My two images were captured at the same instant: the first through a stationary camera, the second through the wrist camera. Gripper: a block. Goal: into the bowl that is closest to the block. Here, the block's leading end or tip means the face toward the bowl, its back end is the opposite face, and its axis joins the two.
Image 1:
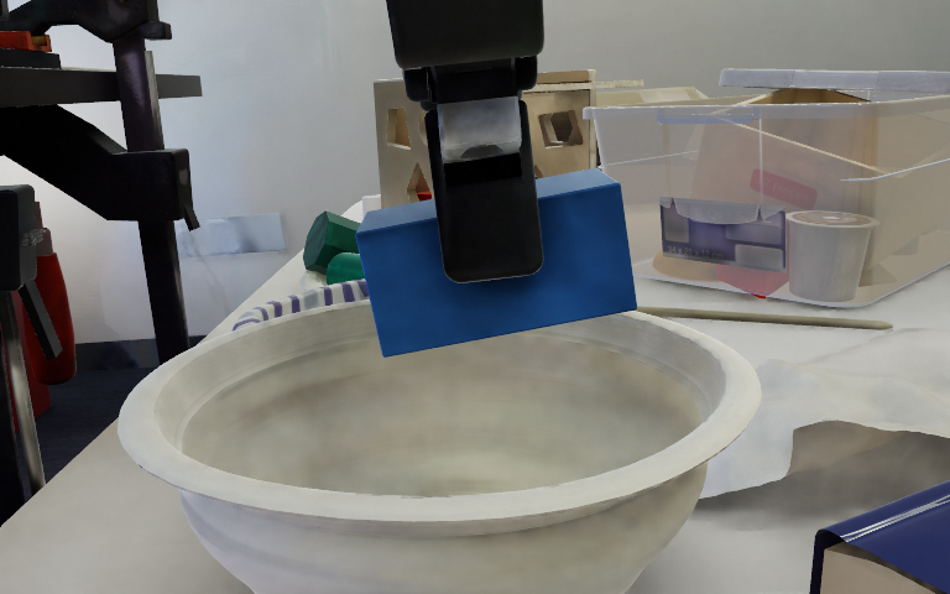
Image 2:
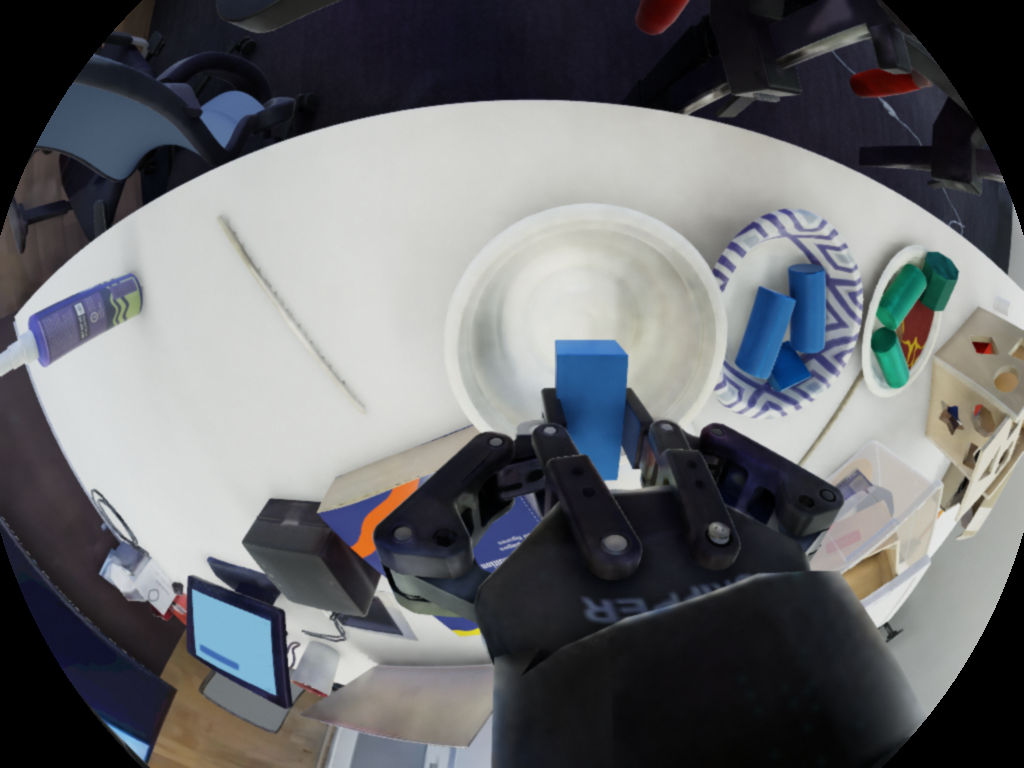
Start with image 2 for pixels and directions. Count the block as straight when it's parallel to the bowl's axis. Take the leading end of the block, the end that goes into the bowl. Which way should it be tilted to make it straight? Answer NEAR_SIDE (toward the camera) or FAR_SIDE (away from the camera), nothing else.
NEAR_SIDE
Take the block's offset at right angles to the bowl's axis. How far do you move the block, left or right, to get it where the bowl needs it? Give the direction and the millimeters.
9.5 mm right
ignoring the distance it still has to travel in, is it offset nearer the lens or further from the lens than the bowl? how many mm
further from the lens, 14.1 mm
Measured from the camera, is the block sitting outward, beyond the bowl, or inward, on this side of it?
Outward
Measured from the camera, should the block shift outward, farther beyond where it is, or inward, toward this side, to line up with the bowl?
Inward
